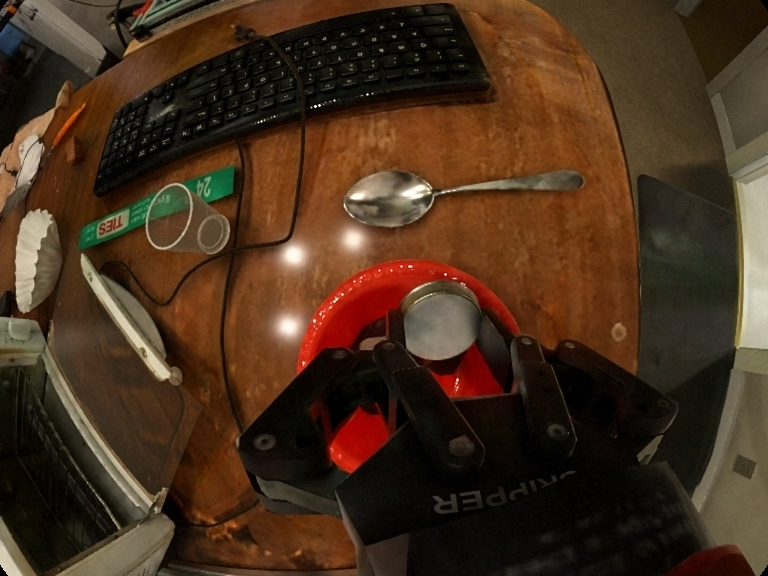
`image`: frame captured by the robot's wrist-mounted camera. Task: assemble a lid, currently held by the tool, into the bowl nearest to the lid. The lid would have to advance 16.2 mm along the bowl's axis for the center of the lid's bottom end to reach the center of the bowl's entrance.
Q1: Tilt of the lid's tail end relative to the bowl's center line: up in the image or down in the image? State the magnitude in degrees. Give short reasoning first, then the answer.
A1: Leading end at (438, 316)
10 mm back along its center line: (441, 328)
If it were straight, that would be at (439, 317)
The difference has a component of 11.1 px down in the image
At about 1.99 px/mm, that's 11.1 / 1.99 = 5.6 mm
Its tail end leans asin(5.6 / 10) = 34° that way, so its leading end points up in the image
Answer: down, 34°

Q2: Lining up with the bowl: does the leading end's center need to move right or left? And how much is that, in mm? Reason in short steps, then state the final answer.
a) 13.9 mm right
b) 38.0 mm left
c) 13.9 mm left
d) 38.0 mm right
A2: Leading end at (438, 316), bowl at (413, 384)
Gap along the axis ≈ 16.2 mm
Pushed straight in, it lands at (437, 316)
Its miss has a component of 23.9 px right
Scale that way ≈ 1.72 px/mm
Offset = 23.9 / 1.72 = 13.9 mm
Answer: c

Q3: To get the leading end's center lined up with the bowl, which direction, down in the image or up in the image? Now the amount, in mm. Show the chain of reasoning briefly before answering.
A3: Leading end at (438, 316), bowl at (413, 384)
Gap along the axis ≈ 16.2 mm
Pushed straight in, it lands at (437, 316)
Its miss has a component of 67.7 px up in the image
Scale that way ≈ 1.7 px/mm
Offset = 67.7 / 1.7 = 39.8 mm
Answer: down, 39.8 mm
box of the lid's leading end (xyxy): [395, 279, 479, 349]
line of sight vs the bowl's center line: 12°
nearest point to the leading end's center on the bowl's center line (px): (411, 390)
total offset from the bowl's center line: 42.1 mm
